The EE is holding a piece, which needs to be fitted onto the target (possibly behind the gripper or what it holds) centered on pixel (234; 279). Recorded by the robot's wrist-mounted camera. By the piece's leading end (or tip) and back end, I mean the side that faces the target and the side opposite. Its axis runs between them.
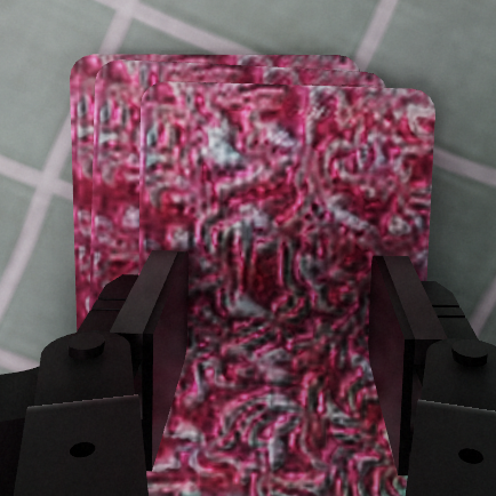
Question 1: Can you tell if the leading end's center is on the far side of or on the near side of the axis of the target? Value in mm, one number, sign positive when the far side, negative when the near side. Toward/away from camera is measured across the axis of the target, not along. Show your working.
Leading end at (229, 298), target at (234, 279)
Gap along the axis ≈ 1.6 mm
Pushed straight on, it lands at (230, 294)
Its miss has a component of 15.8 px to the far side
Scale that way ≈ 4.78 px/mm
Offset = 15.8 / 4.78 = 3.3 mm
So: +3.3

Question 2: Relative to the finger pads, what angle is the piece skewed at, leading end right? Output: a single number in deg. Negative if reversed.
-2

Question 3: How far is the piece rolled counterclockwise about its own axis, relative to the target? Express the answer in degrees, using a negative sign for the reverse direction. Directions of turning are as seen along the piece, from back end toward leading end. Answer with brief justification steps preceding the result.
Across its leading end, its midline runs from (138, 297) to (319, 299)
Matched to the target, that would run from (138, 295) to (319, 301)
So it's rolled about 2° counterclockwise
So: +2

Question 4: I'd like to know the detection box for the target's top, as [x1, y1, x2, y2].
[83, 56, 392, 483]

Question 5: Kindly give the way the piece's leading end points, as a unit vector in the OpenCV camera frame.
[-0.05, -0.11, 0.99]

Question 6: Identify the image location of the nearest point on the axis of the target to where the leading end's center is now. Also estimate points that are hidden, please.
(234, 282)

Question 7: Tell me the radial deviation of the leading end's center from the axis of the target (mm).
3.4 mm
